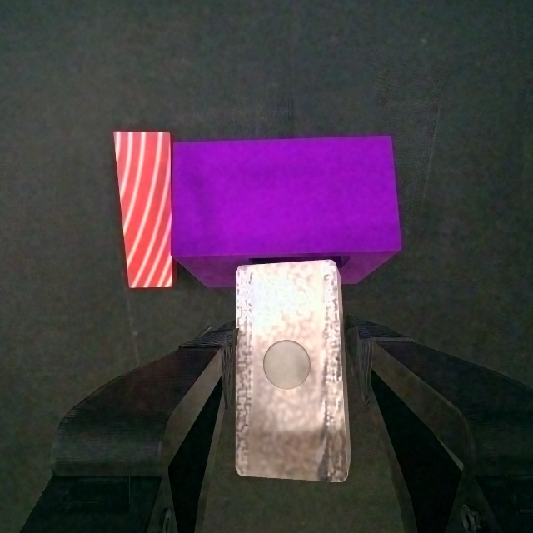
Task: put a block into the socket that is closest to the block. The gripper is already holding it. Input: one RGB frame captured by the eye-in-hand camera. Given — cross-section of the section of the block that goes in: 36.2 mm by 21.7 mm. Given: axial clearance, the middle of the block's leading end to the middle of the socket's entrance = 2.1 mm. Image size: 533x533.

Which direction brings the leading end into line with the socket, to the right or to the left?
right
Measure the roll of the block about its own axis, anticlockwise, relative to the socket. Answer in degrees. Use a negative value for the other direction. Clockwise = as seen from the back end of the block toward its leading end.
13
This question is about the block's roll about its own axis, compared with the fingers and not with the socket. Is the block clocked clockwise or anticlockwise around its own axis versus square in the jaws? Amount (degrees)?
anticlockwise, 14°
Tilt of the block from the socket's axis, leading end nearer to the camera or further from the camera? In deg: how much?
further, 1°
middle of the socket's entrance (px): (298, 263)
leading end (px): (290, 268)
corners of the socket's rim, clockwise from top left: (248, 258), (352, 255), (342, 267), (251, 270)
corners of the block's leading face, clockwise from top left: (236, 265), (335, 259), (339, 271), (253, 276)
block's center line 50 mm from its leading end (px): (293, 407)
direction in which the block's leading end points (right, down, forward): [-0.01, -0.97, 0.22]
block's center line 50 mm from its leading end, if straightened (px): (295, 407)
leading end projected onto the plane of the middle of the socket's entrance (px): (290, 263)
